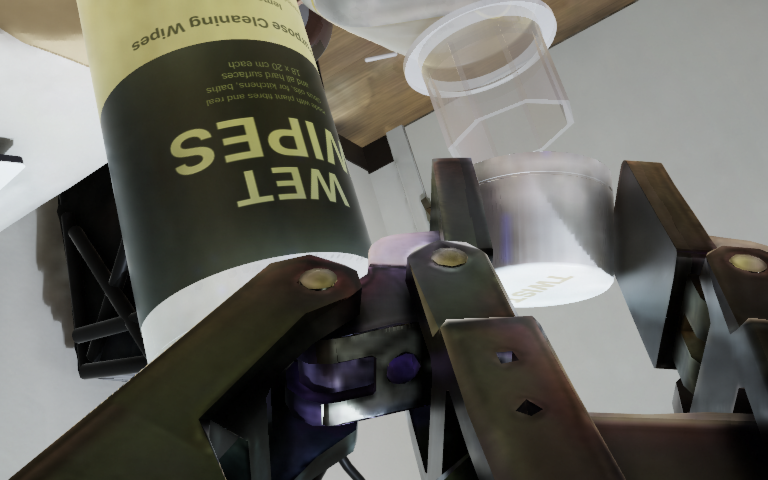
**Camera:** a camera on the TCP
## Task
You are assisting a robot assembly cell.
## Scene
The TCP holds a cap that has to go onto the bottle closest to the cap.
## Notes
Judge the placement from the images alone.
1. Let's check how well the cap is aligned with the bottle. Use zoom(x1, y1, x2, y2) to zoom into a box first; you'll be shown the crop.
zoom(370, 10, 650, 290)
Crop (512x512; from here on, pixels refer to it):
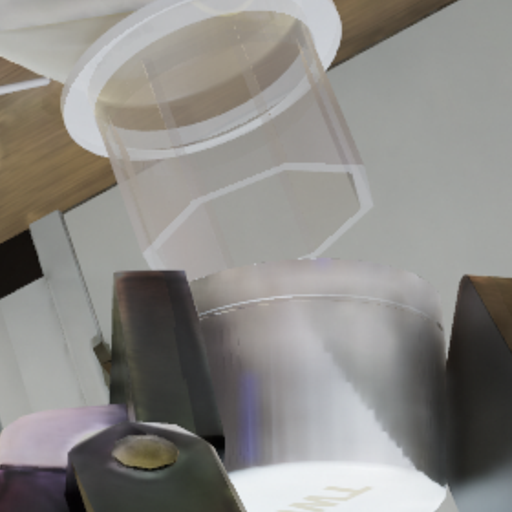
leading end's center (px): (291, 319)
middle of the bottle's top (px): (260, 229)
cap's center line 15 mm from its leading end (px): (300, 449)
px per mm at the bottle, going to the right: 9.3
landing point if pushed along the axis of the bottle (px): (263, 247)
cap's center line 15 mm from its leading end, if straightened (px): (337, 442)
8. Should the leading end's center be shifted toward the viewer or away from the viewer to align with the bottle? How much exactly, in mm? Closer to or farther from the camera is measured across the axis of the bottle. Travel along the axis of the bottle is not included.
4.8 mm toward
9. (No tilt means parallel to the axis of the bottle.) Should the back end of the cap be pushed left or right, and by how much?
Right, 15°
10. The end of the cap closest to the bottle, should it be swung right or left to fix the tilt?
It should be swung left.
